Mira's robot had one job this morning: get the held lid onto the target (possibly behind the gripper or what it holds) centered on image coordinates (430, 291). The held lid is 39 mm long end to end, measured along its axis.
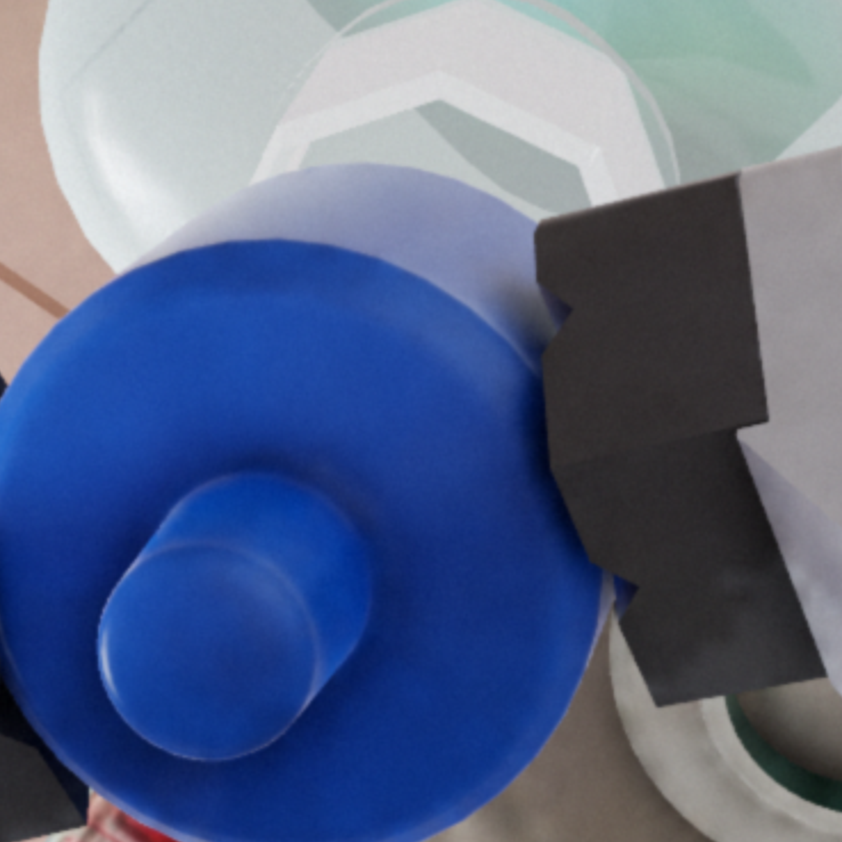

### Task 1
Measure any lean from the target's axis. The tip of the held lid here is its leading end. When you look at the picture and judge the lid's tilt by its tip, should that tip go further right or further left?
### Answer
The tip should go further left.
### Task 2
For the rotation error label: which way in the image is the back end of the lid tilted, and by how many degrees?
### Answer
Left, 5°
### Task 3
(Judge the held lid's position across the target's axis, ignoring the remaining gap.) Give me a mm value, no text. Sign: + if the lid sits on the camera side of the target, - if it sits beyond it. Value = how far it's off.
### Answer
-6.4
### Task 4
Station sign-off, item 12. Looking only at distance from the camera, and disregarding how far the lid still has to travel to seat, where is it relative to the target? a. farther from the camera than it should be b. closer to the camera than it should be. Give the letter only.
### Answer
a
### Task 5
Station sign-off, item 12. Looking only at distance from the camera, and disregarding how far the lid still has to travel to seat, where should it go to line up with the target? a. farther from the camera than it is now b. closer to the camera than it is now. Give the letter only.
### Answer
b
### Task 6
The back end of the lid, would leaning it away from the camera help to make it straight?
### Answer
Yes
